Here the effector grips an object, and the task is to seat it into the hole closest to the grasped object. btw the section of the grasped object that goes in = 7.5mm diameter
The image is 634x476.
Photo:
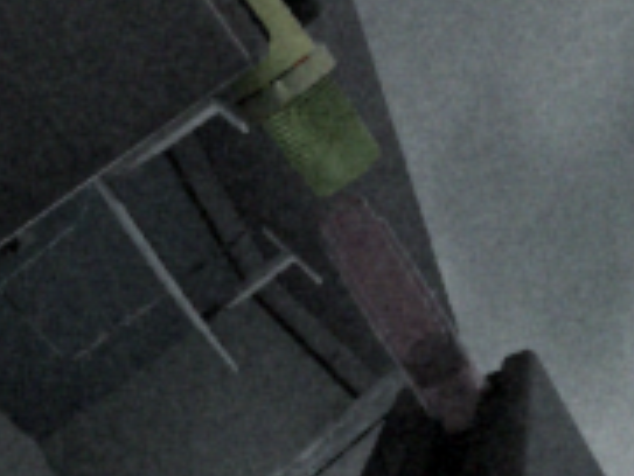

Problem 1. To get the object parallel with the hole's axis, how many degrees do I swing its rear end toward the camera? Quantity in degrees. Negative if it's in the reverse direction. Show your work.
Leading end at (339, 209)
20 mm back along its center line: (427, 351)
If it were straight, that would be at (442, 345)
The difference has a component of 3.7 px away from the camera
At about 3.7 px/mm, that's 3.7 / 3.7 = 1.0 mm
Its rear end leans asin(1.0 / 20) = 3° that way, so its leading end points toward the camera
So: 3
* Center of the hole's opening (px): (349, 173)
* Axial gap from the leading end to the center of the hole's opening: 2.6 mm
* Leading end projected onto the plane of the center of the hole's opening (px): (325, 190)
